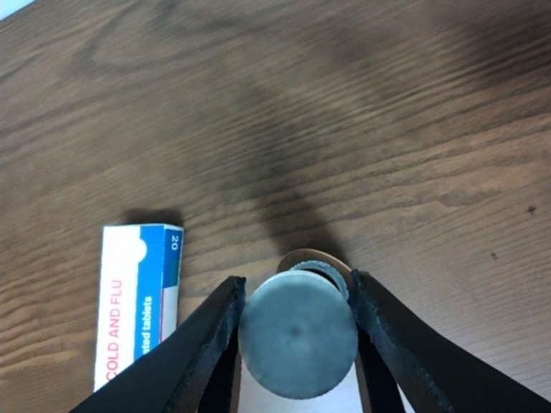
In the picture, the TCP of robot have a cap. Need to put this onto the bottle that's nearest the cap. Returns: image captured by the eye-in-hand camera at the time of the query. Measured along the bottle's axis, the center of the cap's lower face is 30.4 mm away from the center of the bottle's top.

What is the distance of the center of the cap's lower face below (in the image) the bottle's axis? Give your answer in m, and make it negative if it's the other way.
0.0022
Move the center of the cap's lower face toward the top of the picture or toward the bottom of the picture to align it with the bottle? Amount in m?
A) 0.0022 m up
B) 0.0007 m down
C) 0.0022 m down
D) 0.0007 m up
A
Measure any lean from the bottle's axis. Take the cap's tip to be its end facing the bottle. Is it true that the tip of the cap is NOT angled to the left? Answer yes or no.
no
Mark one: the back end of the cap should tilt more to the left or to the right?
left
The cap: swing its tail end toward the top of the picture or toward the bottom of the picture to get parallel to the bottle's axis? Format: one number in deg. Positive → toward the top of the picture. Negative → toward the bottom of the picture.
0.5
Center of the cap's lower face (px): (297, 323)
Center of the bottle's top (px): (309, 300)
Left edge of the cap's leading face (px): (246, 322)
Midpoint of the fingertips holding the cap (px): (295, 289)
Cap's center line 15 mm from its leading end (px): (297, 336)
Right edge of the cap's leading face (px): (350, 323)
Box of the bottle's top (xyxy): [277, 267, 342, 335]
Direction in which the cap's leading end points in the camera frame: [0.08, 0.14, 0.99]
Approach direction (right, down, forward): [0.21, 0.15, 0.97]
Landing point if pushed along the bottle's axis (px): (309, 306)
